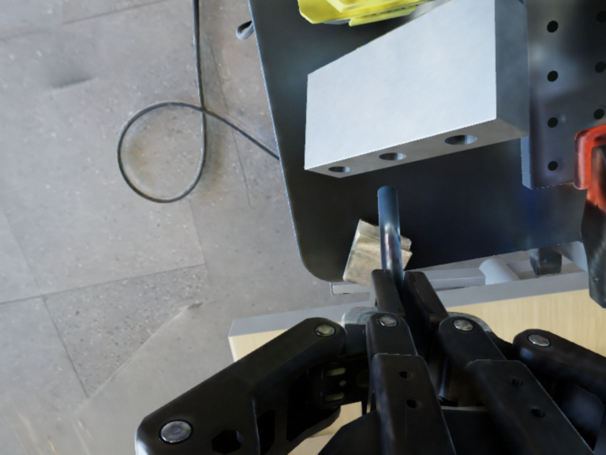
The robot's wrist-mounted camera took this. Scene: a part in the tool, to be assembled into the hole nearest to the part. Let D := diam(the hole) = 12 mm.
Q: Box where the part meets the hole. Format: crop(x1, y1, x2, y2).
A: crop(340, 140, 470, 270)
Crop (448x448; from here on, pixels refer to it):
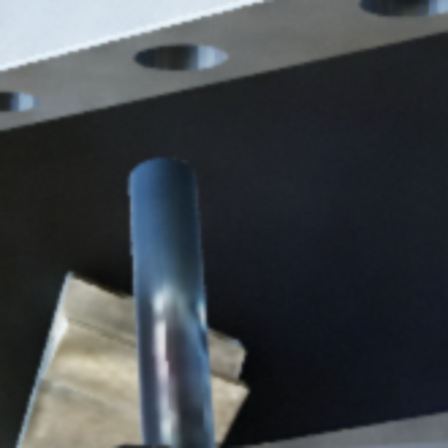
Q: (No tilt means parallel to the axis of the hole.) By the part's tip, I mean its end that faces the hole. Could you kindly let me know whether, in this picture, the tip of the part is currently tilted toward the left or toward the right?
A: The tip is tilted toward the left.
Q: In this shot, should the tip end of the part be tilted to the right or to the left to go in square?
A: It should be tilted to the right.
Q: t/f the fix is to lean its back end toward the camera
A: false
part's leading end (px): [162, 176]
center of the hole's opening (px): [180, 57]
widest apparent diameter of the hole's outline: 94 px
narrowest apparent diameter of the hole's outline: 26 px
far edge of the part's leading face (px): [163, 195]
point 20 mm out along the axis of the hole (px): [178, 209]
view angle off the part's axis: 53.5 degrees
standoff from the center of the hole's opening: 16.0 mm
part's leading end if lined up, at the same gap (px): [178, 178]
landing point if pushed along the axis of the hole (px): [164, 54]
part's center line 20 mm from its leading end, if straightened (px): [160, 331]
